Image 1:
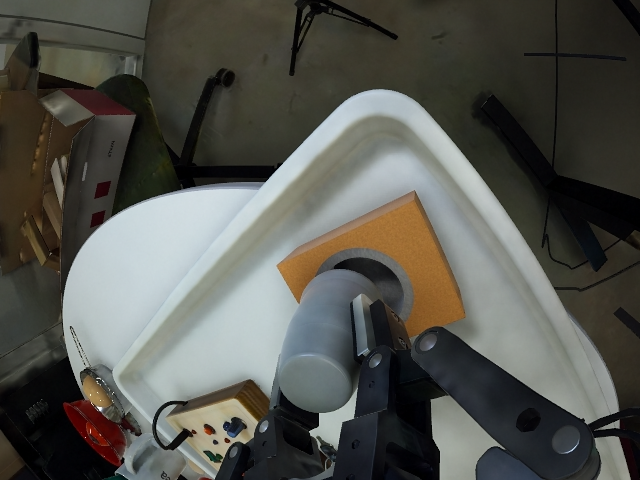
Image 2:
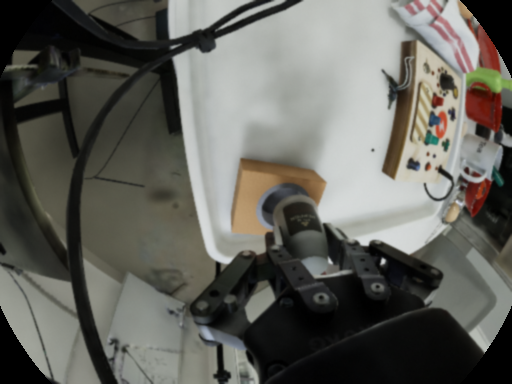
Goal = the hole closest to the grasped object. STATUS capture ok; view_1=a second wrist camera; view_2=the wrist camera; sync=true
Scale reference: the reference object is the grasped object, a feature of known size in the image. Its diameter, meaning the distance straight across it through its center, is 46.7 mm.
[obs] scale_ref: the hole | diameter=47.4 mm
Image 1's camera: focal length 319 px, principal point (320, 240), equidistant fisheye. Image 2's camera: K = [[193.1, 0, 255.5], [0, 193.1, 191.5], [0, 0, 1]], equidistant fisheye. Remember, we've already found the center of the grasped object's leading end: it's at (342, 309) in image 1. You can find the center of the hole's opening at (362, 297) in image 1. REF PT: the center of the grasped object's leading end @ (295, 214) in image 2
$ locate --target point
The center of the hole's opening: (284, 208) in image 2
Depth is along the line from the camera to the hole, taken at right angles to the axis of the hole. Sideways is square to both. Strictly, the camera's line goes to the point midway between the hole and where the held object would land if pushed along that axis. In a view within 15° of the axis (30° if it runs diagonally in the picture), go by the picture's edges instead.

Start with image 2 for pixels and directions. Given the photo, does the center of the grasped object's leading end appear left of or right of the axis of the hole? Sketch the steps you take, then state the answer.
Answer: Leading end at (295, 214), hole at (284, 208)
Gap along the axis ≈ 8.1 mm
Pushed straight in, it lands at (293, 210)
Its miss has a component of 7.5 px right
Scale that way ≈ 0.96 px/mm
Offset = 7.5 / 0.96 = 7.8 mm
Answer: Right

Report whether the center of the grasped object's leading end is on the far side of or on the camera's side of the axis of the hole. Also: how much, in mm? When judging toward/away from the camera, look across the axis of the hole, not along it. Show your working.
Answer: Image 2: leading end at (295, 214), hole at (284, 208)
Image 1: leading end at (342, 309), hole at (362, 297)
Let g be the gap along the axis, d the offset away from image 2's camera, and s the offset to the right in image 2
s ≈ 7.7 mm
In image 2 it looks 10.3 mm out along the axis: 0.59 g + 0.81 d - 0.03 s = 10.3
In image 1 it looks -7.7 mm across the axis (right is positive): -1.0 d - 0.08 s = -7.7
Solving: g = 8.1 mm, d = 7.1 mm
Answer: 7.1 mm to the far side

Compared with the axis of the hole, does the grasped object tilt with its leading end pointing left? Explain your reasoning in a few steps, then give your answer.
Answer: Leading end at (295, 214)
50 mm back along its center line: (305, 249)
If it were straight, that would be at (313, 248)
The difference has a component of 8.0 px left
At about 1.23 px/mm, that's 8.0 / 1.23 = 6.5 mm
Its back end leans asin(6.5 / 50) = 7° that way, so its leading end points right
Answer: No

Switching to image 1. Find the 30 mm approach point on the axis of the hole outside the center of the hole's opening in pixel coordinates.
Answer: (350, 324)

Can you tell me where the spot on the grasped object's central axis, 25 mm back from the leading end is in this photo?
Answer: (334, 329)

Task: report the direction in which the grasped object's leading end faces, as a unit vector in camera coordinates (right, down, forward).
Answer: [0.20, -0.19, 0.96]

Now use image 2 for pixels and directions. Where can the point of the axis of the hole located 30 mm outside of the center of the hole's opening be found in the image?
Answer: (292, 226)

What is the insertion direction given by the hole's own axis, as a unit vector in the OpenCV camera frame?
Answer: [-0.14, -0.46, 0.88]

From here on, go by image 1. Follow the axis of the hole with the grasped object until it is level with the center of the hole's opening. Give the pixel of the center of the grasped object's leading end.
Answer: (345, 302)
